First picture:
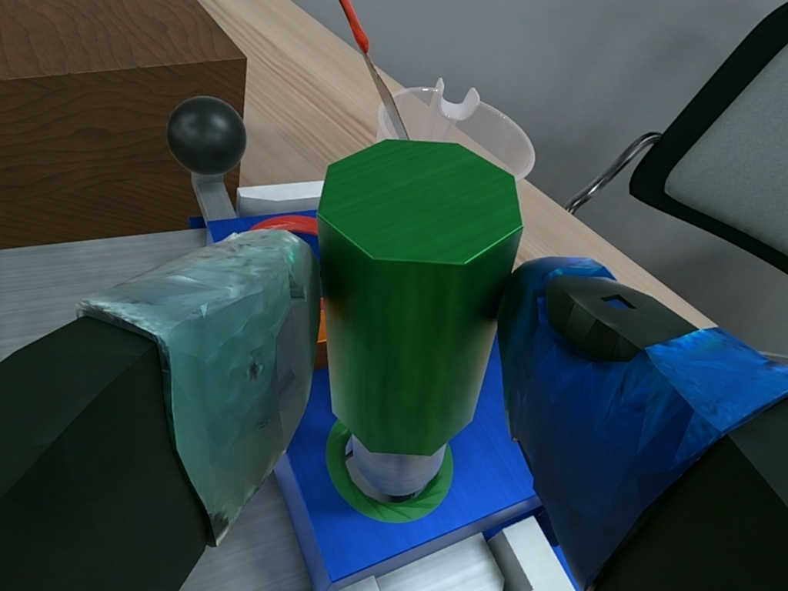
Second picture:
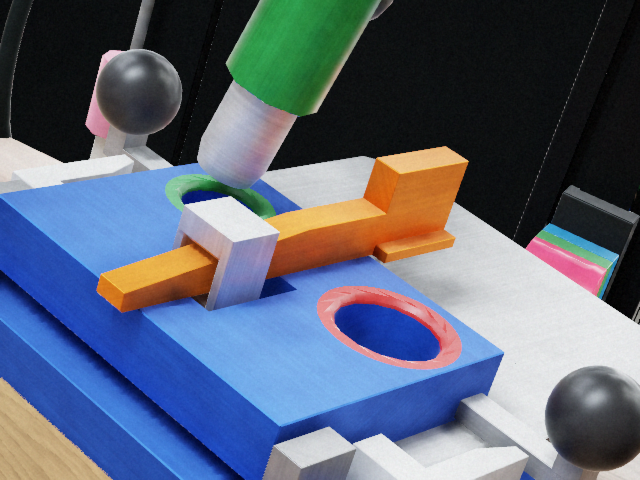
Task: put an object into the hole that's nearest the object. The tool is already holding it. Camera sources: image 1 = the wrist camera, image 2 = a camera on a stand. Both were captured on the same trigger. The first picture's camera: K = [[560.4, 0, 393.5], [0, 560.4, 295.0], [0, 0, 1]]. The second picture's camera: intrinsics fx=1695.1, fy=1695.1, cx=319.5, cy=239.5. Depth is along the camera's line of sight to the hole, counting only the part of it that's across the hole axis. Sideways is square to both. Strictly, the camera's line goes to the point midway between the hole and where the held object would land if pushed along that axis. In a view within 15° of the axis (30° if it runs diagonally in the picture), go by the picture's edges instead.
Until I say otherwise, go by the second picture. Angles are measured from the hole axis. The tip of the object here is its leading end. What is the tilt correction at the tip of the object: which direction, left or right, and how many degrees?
Right, 12°

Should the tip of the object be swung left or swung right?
It should be swung right.

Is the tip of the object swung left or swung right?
It's swung left.

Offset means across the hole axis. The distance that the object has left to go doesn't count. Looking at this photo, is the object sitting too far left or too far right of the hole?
It's sitting too far left.

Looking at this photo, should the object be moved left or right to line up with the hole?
It should be moved right.

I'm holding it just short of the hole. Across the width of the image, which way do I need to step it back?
To the right.

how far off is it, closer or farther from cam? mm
farther, 3.5 mm

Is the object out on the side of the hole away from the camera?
Yes

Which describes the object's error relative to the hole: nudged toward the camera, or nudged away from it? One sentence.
It's nudged away from the camera.

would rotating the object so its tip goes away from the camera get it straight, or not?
yes

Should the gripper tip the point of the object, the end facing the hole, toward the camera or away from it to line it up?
Away from it

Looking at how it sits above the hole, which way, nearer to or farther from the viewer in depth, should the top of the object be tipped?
Toward the viewer
